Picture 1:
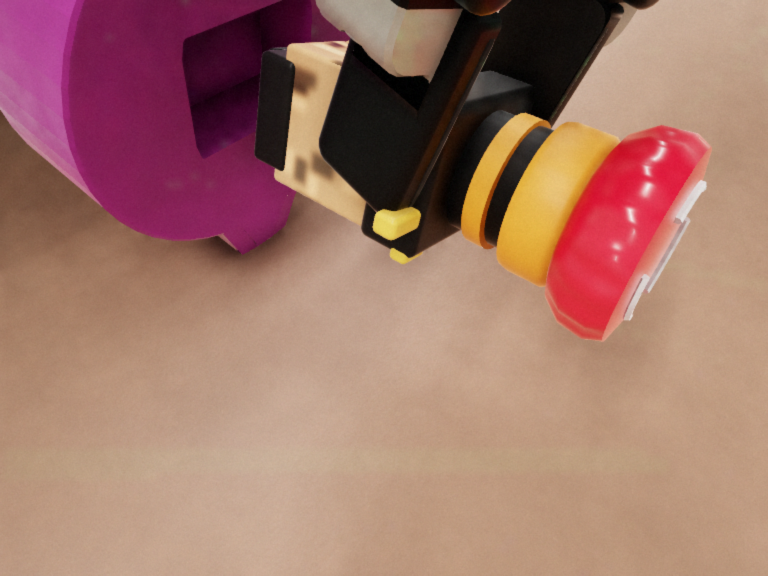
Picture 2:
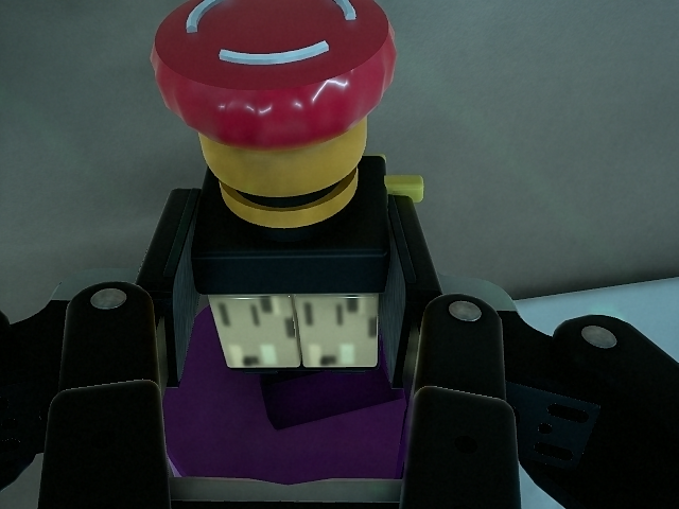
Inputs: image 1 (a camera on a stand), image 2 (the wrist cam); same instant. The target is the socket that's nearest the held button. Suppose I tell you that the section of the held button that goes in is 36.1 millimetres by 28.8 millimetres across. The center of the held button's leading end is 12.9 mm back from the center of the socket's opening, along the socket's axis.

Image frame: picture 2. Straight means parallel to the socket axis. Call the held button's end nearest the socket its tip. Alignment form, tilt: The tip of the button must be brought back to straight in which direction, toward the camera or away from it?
The tip must be brought back 7° toward the camera.
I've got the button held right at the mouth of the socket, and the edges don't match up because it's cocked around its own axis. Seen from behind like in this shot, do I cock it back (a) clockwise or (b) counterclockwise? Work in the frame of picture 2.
b
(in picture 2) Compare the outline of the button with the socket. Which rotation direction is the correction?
Counterclockwise
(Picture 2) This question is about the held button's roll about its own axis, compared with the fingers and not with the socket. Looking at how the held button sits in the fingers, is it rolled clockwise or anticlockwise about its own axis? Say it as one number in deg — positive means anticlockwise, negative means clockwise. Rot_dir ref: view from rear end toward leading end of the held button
-3
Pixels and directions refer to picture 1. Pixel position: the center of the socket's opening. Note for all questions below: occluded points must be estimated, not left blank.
[254, 76]
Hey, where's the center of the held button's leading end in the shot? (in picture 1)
[309, 95]
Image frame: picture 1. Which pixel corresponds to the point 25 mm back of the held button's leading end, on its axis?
[395, 133]
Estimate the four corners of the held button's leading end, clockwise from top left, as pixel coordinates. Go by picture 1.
[256, 47], [365, 41], [349, 132], [248, 156]
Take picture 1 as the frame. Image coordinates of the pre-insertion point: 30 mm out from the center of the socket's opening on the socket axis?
[350, 136]
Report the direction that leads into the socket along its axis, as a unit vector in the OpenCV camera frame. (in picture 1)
[-0.76, -0.55, 0.33]
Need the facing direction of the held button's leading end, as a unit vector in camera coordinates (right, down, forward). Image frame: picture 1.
[-0.79, -0.46, 0.41]
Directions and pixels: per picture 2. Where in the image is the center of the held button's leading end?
[306, 336]
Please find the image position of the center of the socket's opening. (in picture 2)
[329, 368]
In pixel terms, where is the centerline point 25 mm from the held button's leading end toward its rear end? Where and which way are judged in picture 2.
[299, 269]
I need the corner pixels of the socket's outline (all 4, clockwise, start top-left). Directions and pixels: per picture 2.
[250, 344], [378, 315], [416, 394], [271, 431]
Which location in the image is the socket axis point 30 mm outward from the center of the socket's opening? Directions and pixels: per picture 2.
[323, 283]
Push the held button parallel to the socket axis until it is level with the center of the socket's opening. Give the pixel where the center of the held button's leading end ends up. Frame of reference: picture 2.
[310, 370]
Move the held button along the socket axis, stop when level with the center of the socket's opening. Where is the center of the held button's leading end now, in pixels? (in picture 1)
[271, 71]
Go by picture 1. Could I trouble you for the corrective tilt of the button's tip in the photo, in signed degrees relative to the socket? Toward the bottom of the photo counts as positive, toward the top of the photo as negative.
-6°
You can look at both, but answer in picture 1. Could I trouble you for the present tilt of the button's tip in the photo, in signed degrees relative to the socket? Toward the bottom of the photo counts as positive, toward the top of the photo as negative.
+6°
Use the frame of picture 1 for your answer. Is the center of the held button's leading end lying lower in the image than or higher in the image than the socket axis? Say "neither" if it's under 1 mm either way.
Higher
